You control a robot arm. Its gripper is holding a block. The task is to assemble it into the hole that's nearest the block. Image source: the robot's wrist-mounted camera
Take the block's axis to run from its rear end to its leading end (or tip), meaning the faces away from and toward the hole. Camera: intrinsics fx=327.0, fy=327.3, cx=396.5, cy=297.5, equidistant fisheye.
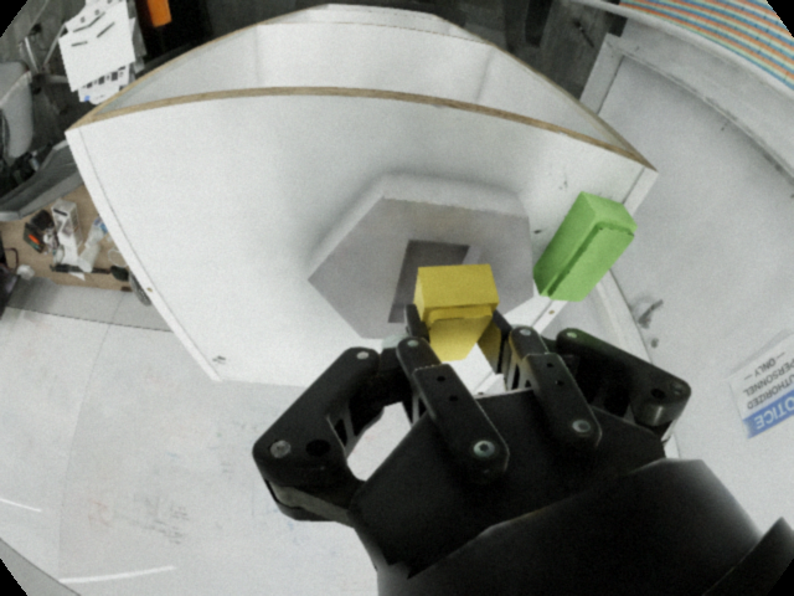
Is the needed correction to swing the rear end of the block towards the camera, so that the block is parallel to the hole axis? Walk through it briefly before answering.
Leading end at (444, 300)
20 mm back along its center line: (450, 336)
If it were straight, that would be at (449, 334)
The difference has a component of 3.1 px away from the camera
At about 1.02 px/mm, that's 3.1 / 1.02 = 3.0 mm
Its rear end leans asin(3.0 / 20) = 9° that way, so its leading end points towards the camera
Answer: yes
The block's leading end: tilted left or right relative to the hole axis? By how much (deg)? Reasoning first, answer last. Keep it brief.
Leading end at (444, 300)
20 mm back along its center line: (450, 336)
If it were straight, that would be at (449, 334)
The difference has a component of 0.9 px right
At about 2.06 px/mm, that's 0.9 / 2.06 = 0.4 mm
Its rear end leans asin(0.4 / 20) = 1° that way, so its leading end points left
Answer: 1° left
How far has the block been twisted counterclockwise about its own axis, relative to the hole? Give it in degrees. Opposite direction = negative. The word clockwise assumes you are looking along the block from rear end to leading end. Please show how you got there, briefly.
Across its leading end, its midline runs from (413, 302) to (473, 298)
Matched to the hole, that would run from (414, 300) to (472, 300)
So it's rolled about 8° counterclockwise
Answer: 8
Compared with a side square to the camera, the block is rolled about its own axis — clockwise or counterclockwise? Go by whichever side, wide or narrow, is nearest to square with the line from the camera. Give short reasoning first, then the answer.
Across its leading end, its midline runs from (413, 302) to (473, 298)
Square to the camera, that would run from (413, 305) to (474, 295)
So it's rolled about 13° clockwise
Answer: clockwise
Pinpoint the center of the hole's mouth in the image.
(430, 289)
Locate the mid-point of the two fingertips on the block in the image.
(446, 318)
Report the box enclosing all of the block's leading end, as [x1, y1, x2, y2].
[409, 263, 489, 327]
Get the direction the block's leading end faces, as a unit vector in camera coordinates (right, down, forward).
[-0.09, -0.88, 0.48]
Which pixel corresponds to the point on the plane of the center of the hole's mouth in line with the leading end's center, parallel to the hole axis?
(442, 287)
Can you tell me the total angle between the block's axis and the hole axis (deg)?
9
